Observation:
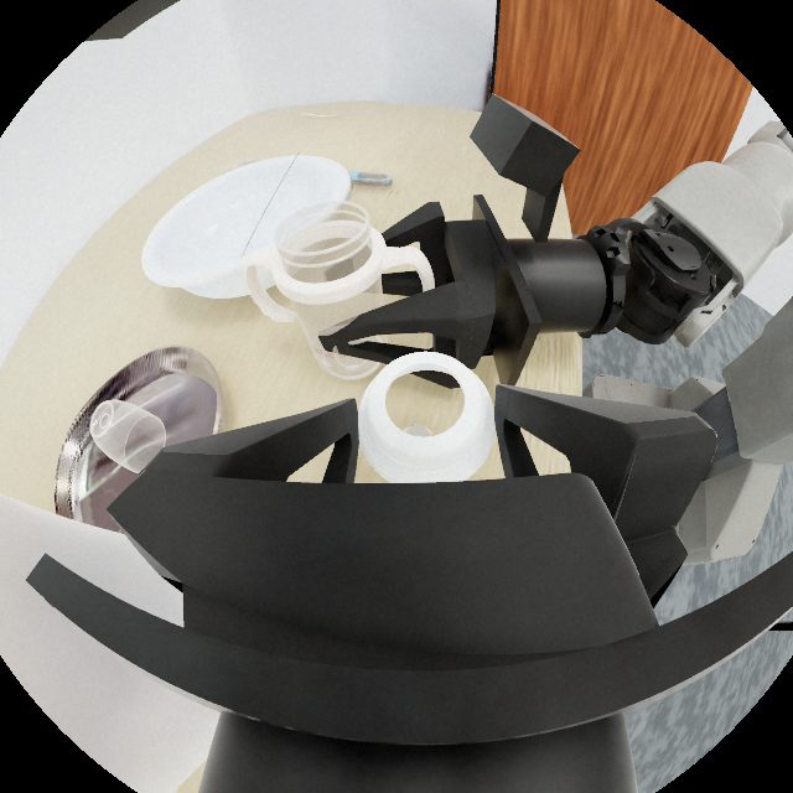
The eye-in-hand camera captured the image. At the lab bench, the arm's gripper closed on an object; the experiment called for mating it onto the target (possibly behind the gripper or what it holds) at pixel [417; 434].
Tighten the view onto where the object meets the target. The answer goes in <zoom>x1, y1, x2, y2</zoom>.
<zoom>330, 320, 540, 530</zoom>
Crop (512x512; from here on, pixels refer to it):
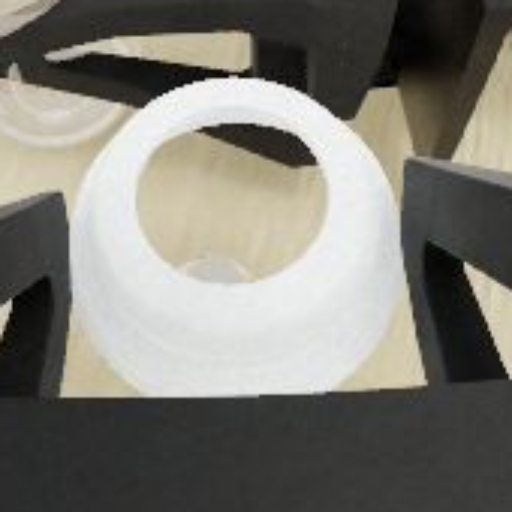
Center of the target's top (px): (213, 278)
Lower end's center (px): (235, 253)
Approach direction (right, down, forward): [0.03, 0.44, 0.90]
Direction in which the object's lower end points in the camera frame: [0.11, 0.42, 0.90]
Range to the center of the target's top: 13.9 cm
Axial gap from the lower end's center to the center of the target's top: 16.5 mm
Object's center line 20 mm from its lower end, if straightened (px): (243, 198)
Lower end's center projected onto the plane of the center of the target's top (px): (230, 287)
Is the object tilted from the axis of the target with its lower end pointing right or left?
Right
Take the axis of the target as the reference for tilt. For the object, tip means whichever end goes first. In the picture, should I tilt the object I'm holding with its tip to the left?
Yes
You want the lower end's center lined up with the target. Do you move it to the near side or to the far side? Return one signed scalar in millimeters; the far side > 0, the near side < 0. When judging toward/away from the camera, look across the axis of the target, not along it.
1.3
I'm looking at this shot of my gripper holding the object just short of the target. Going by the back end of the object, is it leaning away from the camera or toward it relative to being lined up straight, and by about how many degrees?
Toward the camera, 2°
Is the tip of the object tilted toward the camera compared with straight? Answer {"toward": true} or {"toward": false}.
{"toward": false}
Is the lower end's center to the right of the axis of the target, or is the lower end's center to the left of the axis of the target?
Right
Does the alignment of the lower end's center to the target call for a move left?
Yes
